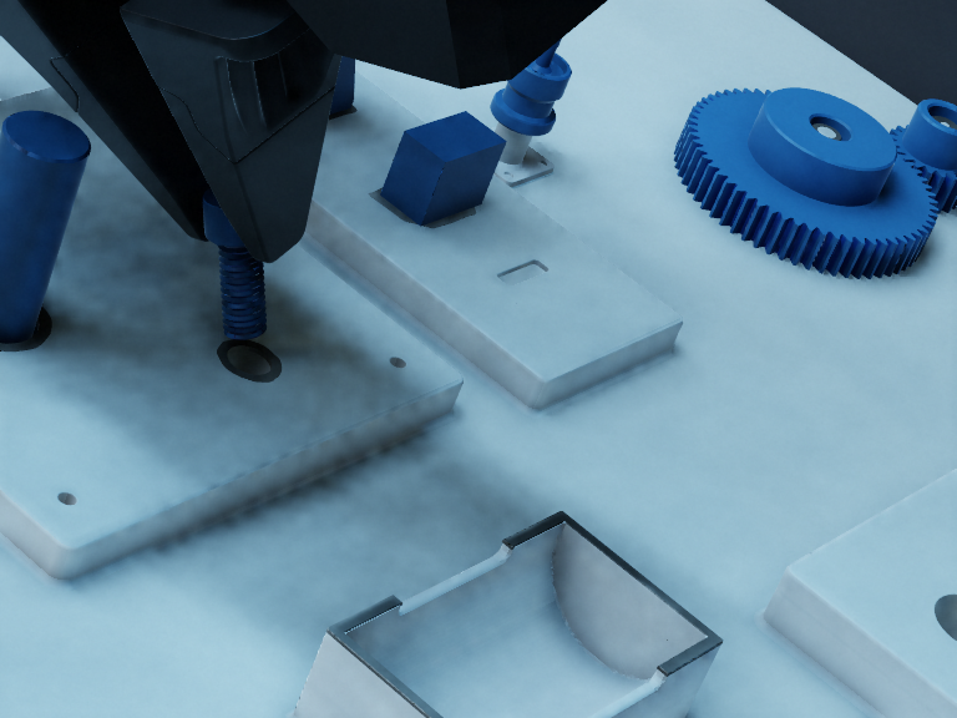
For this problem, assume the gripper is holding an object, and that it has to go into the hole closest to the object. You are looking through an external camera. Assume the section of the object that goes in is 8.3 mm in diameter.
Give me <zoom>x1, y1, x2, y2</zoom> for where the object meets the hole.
<zoom>180, 210, 400, 430</zoom>
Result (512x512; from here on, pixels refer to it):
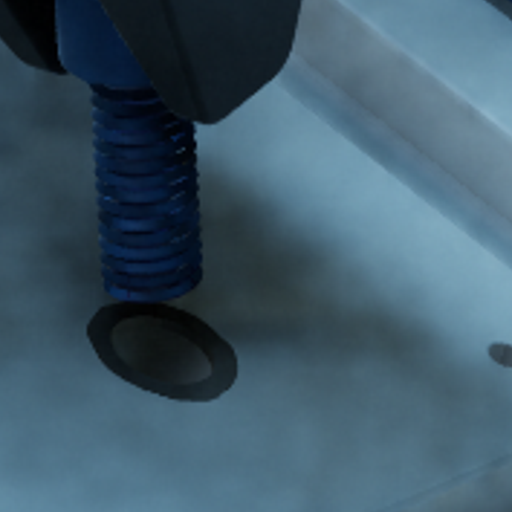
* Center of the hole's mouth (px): (163, 350)
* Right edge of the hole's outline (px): (214, 368)
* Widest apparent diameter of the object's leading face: 102 px
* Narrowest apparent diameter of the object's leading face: 46 px
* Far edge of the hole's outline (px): (173, 321)
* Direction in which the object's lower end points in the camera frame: [0.02, 0.89, 0.46]
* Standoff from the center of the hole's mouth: 3.3 mm
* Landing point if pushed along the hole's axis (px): (140, 312)
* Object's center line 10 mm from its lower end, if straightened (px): (187, 182)
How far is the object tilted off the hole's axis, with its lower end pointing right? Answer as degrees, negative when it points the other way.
20
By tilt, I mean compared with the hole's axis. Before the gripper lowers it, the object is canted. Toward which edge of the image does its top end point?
Left
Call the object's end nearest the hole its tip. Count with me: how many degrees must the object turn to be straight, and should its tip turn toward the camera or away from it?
5 degrees, away from the camera.
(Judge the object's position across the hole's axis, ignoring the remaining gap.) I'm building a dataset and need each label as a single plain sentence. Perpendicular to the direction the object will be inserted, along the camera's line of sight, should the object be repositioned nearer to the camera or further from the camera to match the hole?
It should be repositioned nearer to the camera.
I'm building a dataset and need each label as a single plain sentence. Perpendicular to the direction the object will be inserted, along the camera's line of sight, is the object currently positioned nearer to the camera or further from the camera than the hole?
It is positioned further from the camera.
